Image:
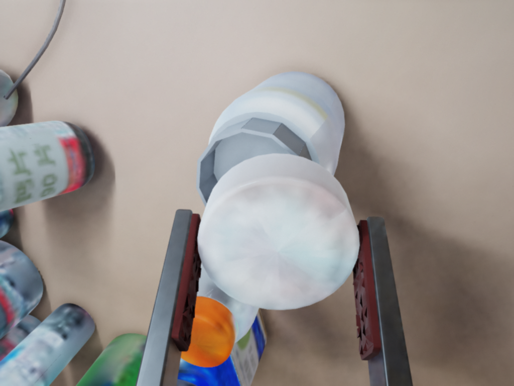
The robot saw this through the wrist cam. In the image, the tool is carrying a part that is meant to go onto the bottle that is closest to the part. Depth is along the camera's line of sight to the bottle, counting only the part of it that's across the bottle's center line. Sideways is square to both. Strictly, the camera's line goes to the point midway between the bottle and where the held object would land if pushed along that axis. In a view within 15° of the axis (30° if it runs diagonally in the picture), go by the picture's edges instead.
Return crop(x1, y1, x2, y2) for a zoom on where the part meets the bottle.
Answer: crop(130, 40, 420, 330)
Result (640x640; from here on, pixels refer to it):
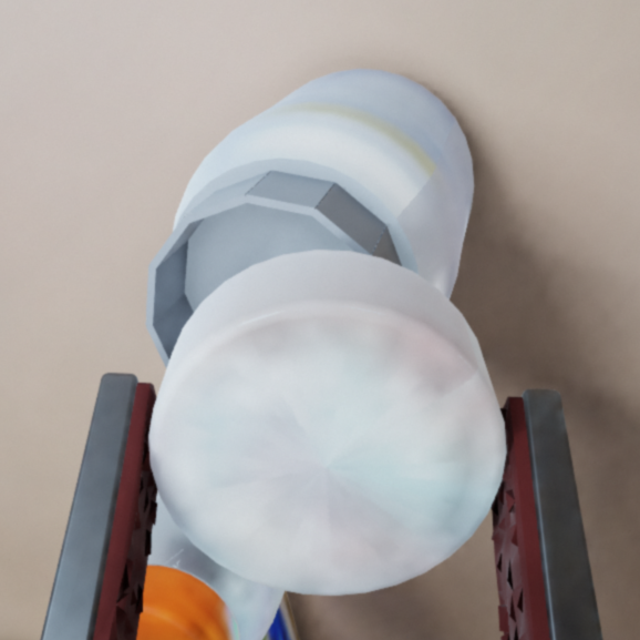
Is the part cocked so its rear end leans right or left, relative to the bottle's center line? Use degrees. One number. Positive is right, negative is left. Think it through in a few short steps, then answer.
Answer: Leading end at [325, 393]
10 mm back along its center line: [325, 428]
If it were straight, that would be at [312, 424]
The difference has a component of 13.8 px right
At about 6.54 px/mm, that's 13.8 / 6.54 = 2.1 mm
Its rear end leans asin(2.1 / 10) = 12° that way, so its leading end points left
=> 12
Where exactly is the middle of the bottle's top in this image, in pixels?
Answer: [264, 323]
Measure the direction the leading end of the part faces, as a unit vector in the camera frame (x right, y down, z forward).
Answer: [0.05, -0.47, 0.88]
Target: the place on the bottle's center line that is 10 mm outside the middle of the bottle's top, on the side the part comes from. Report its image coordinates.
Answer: [248, 347]
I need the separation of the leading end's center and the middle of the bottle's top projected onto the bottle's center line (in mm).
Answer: 10.1 mm
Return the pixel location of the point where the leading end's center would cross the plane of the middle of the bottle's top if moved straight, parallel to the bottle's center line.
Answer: [338, 366]
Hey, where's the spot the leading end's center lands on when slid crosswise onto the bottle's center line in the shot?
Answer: [247, 347]
